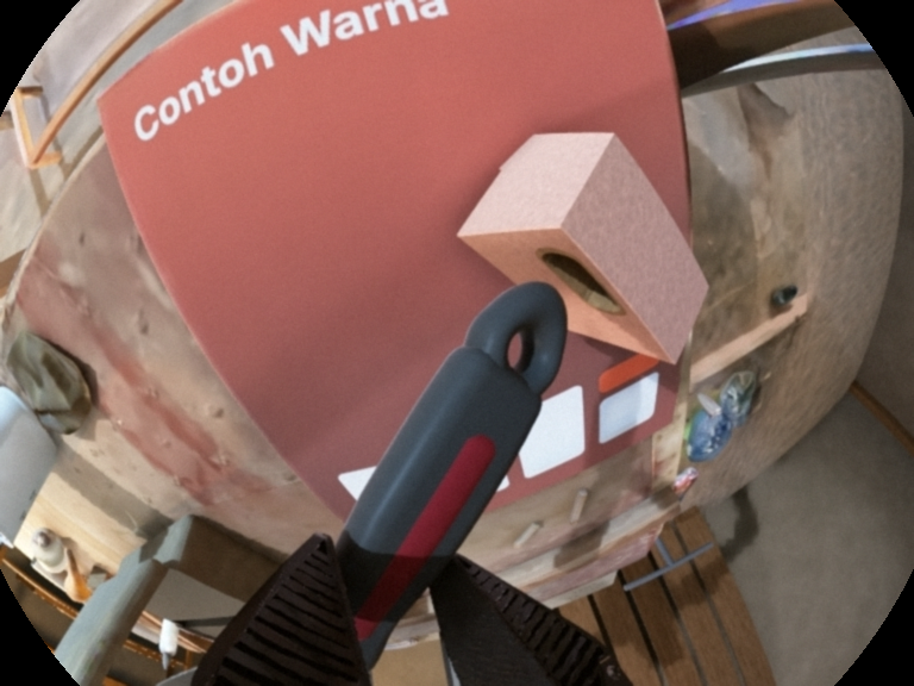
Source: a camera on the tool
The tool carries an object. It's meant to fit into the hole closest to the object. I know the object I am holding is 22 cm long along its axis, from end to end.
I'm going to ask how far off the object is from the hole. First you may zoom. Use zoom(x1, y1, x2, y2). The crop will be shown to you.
zoom(320, 170, 760, 610)
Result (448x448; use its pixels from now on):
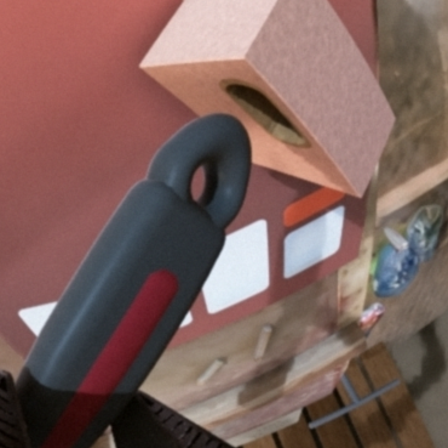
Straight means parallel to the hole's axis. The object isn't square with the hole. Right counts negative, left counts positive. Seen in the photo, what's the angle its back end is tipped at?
-3°
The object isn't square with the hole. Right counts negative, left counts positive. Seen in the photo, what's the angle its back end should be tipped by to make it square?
3°
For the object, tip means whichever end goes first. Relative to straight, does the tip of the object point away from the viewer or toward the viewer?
away
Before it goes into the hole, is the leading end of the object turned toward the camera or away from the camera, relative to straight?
away
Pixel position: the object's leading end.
[233, 119]
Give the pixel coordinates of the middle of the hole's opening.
[266, 115]
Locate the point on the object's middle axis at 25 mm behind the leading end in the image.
[190, 198]
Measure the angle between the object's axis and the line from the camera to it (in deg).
63 deg
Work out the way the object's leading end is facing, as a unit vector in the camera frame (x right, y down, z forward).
[0.51, -0.84, 0.20]
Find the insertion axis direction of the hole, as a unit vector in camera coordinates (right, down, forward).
[0.53, -0.85, 0.02]
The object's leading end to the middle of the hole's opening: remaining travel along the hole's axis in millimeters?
6 mm
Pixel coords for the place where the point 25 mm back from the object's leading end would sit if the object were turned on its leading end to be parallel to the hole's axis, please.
[185, 198]
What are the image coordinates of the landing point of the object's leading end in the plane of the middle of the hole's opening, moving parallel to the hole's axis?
[244, 101]
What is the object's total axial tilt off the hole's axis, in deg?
10 deg
